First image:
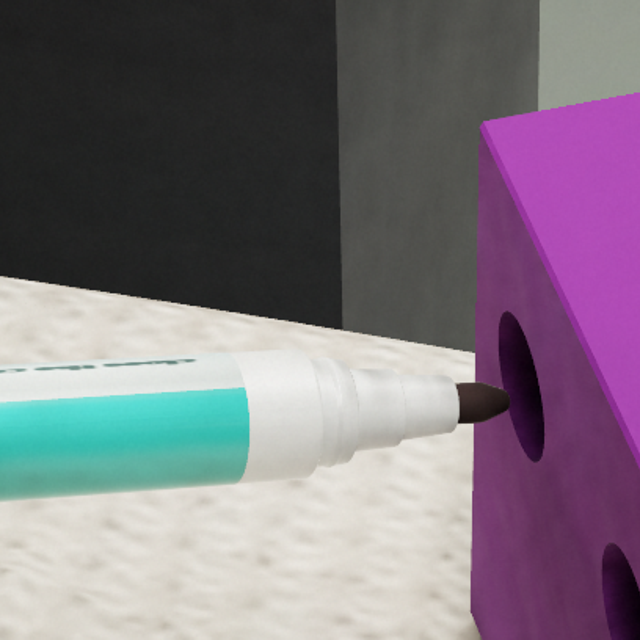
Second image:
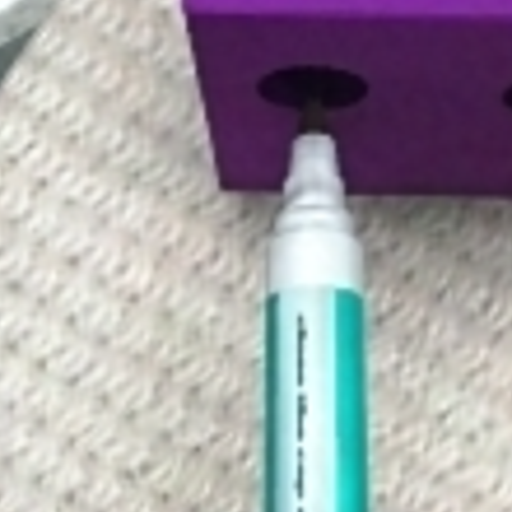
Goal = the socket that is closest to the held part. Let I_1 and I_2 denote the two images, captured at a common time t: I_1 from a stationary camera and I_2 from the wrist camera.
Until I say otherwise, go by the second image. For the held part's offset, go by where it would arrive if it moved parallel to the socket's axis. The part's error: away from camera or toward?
Away from the camera.
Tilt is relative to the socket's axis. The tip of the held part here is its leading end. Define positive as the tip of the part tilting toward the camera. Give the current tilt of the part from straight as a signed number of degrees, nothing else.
-11
